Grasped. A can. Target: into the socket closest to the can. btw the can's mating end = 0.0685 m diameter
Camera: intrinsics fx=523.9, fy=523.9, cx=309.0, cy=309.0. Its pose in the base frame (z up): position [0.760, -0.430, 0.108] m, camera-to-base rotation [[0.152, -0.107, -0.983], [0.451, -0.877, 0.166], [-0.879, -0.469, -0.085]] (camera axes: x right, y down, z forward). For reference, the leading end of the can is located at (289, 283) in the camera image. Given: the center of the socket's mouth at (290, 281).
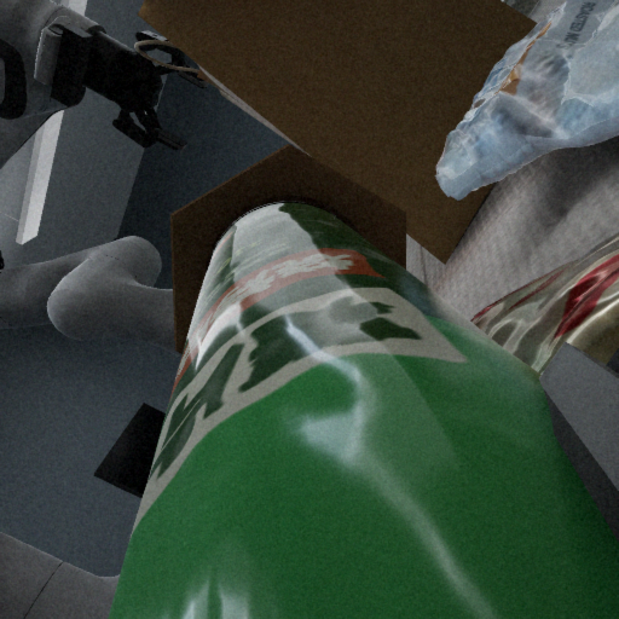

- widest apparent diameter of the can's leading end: 162 px
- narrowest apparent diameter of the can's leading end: 156 px
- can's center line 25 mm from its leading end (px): (294, 299)
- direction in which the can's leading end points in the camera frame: [-0.11, -0.30, 0.95]
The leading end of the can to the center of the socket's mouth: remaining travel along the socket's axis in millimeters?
Hard to tell when looking along the axis: roughly 0 to 19 mm. A look from the side would help.
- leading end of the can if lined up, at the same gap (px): (290, 282)
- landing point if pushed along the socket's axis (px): (289, 282)
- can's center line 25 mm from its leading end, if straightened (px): (289, 286)
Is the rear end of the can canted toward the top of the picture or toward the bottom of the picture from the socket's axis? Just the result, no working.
down
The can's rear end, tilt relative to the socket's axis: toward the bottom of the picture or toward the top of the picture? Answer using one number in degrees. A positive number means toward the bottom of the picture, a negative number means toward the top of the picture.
+12.0
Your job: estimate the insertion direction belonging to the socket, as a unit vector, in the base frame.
[-0.97, 0.23, 0.00]
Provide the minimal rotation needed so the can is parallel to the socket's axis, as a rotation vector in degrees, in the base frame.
[-2, -9, 9]
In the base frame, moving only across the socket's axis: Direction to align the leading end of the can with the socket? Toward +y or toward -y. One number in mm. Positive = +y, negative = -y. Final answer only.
+0.5
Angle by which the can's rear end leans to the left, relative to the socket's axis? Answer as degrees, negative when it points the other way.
-3.9
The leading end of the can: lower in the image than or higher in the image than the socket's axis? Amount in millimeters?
lower, 0.3 mm
